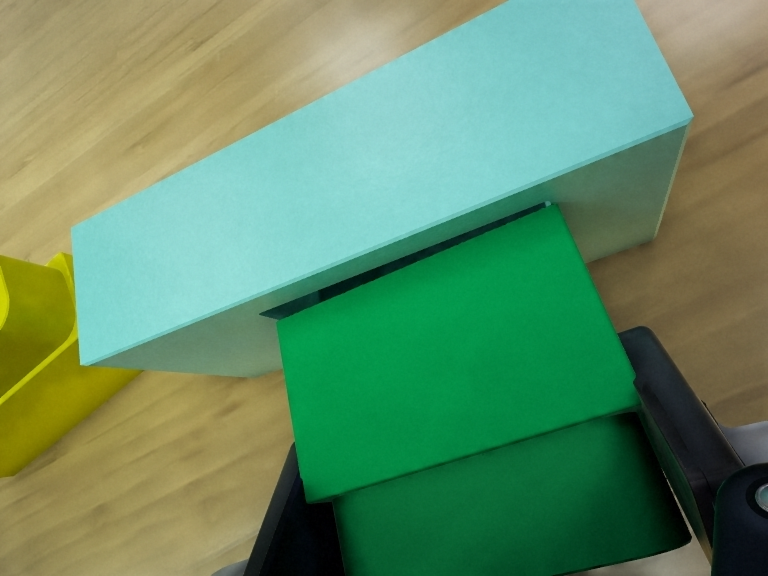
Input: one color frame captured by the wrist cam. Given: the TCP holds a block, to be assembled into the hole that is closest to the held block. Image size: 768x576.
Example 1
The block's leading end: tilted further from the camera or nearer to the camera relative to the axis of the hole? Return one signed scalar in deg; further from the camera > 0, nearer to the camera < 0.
7.0
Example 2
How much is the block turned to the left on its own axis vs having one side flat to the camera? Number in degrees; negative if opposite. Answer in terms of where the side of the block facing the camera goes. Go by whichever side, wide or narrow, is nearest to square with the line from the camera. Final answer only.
13.1
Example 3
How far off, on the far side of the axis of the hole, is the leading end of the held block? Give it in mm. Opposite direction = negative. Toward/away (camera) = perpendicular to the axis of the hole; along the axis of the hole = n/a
-0.1
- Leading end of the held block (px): (429, 290)
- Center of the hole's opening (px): (416, 279)
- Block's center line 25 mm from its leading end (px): (461, 396)
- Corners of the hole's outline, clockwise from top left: (256, 314), (549, 199), (562, 248), (328, 332)
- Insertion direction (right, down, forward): [-0.24, -0.92, 0.31]
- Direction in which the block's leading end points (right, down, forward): [-0.23, -0.88, 0.42]
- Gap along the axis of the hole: 3.2 mm
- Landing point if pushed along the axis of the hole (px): (425, 277)
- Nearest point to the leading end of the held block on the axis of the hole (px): (419, 293)
